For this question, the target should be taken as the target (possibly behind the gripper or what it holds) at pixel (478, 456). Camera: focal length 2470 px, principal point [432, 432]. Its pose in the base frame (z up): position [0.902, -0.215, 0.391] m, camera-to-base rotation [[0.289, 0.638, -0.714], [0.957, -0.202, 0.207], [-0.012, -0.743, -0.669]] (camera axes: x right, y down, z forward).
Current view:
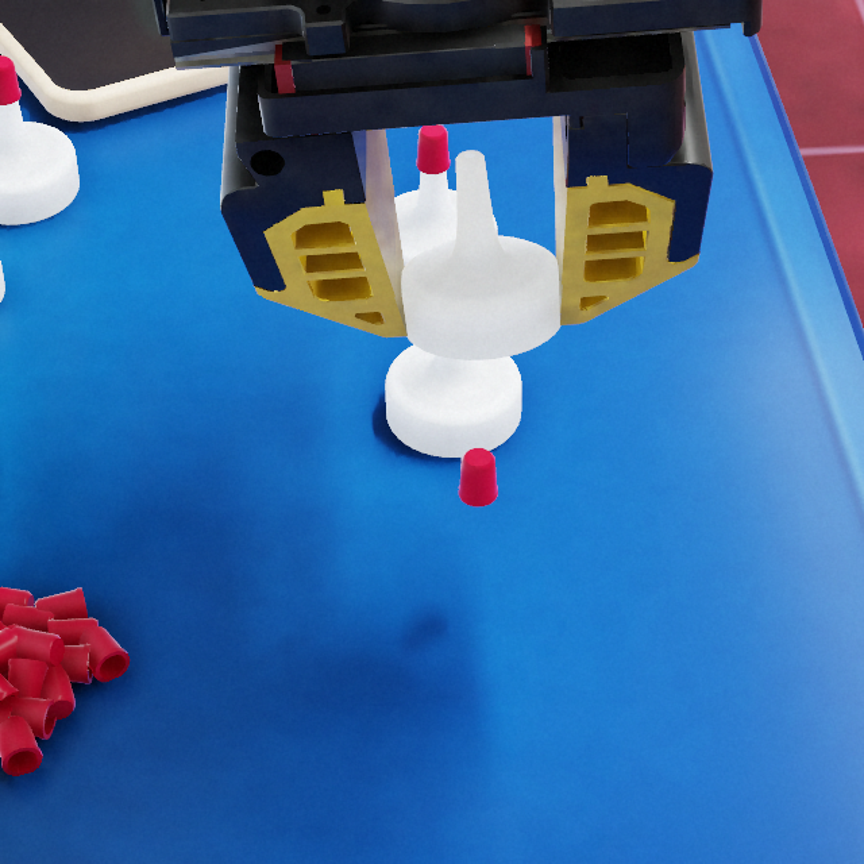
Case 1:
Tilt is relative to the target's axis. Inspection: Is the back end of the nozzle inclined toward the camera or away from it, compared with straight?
The back end is inclined 11° away from the camera.

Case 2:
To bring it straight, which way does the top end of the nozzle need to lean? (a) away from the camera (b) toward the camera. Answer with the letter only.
b

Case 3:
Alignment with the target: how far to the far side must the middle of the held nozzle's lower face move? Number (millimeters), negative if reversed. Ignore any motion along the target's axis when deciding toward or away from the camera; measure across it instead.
+2.0

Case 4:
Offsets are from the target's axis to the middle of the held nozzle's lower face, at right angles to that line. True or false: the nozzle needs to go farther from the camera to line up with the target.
True

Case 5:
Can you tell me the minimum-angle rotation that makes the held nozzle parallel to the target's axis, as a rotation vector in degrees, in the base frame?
[-1, 11, 0]

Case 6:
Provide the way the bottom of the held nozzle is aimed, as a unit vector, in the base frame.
[0.20, 0.01, -0.98]

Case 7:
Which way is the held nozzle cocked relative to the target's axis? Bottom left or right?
right

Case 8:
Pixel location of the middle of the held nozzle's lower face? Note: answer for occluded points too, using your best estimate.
[483, 320]

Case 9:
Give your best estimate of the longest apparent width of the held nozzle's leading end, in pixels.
162

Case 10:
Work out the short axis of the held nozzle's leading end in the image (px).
78

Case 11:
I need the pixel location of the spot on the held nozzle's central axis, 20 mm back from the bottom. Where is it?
[476, 230]

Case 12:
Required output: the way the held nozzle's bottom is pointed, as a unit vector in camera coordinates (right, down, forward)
[0.08, 0.85, 0.52]

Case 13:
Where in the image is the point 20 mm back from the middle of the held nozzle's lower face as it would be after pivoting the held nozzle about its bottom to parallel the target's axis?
[483, 240]

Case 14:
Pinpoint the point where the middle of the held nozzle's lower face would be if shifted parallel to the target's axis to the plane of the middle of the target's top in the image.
[483, 463]

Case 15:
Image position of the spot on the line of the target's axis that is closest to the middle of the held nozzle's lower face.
[478, 313]
